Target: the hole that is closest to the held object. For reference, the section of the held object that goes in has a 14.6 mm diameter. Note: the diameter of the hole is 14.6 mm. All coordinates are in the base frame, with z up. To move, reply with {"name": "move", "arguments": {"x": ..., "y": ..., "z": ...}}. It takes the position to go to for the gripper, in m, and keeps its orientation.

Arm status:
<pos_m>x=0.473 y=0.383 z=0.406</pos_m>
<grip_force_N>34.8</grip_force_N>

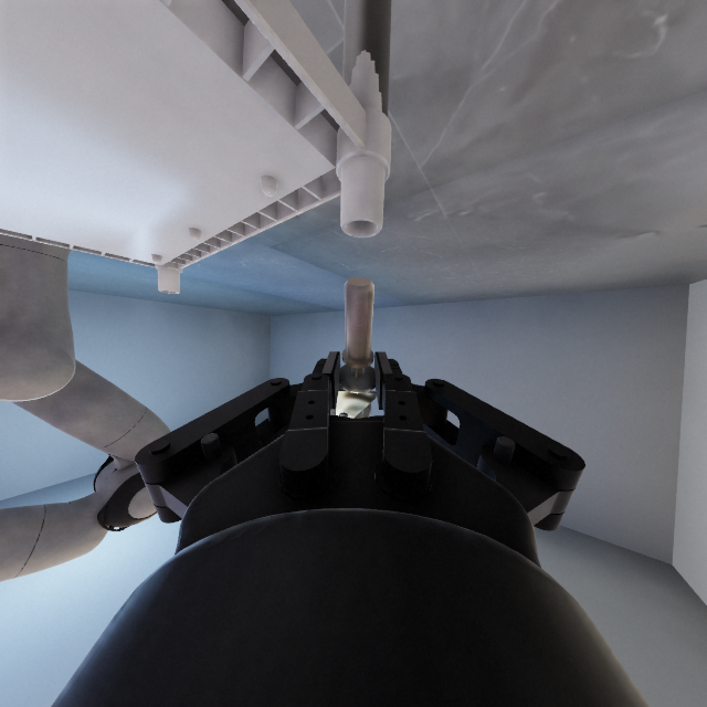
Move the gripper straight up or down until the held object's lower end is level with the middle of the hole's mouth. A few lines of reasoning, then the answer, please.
Now at x=0.473 y=0.383 z=0.406
Move by x=0.000 y=0.000 z=-0.026
x: 0.473 + 0.000 = 0.473
y: 0.383 + 0.000 = 0.383
z: 0.406 - 0.026 = 0.380
Answer: {"name": "move", "arguments": {"x": 0.473, "y": 0.383, "z": 0.380}}

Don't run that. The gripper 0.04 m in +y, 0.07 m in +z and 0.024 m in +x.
{"name": "move", "arguments": {"x": 0.497, "y": 0.423, "z": 0.476}}

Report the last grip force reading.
34.8 N
